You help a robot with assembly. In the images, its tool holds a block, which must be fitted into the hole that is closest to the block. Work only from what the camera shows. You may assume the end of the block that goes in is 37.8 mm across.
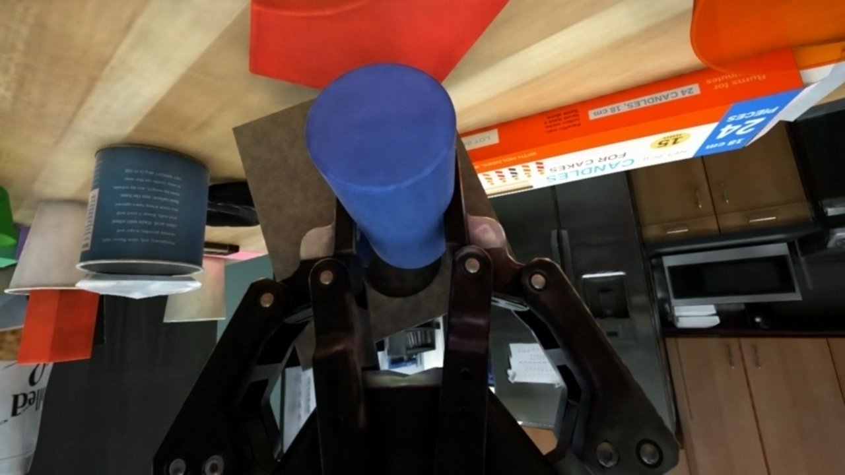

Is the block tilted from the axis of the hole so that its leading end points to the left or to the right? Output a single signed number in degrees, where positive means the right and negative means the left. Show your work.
Leading end at [410, 228]
50 mm back along its center line: [394, 174]
If it were straight, that would be at [399, 190]
The difference has a component of 4.7 px to the left
At about 3.18 px/mm, that's 4.7 / 3.18 = 1.5 mm
Its rear end leans asin(1.5 / 50) = 2° that way, so its leading end points to the right
So: 2

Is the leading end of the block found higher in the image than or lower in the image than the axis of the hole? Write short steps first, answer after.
Leading end at [410, 228], hole at [398, 254]
Gap along the axis ≈ 7.6 mm
Pushed straight in, it lands at [411, 232]
Its miss has a component of 21.4 px toward the top of the picture
Scale that way ≈ 2.08 px/mm
Offset = 21.4 / 2.08 = 10.3 mm
So: Higher

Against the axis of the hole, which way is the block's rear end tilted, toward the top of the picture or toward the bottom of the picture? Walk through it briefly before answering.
Leading end at [410, 228]
50 mm back along its center line: [394, 174]
If it were straight, that would be at [399, 190]
The difference has a component of 15.8 px toward the top of the picture
At about 3.0 px/mm, that's 15.8 / 3.0 = 5.3 mm
Its rear end leans asin(5.3 / 50) = 6° that way, so its leading end points toward the bottom of the picture
So: Up
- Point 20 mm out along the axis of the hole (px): [393, 245]
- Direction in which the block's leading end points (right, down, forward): [0.07, 0.32, 0.95]
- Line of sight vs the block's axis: 21°
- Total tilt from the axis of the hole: 6°
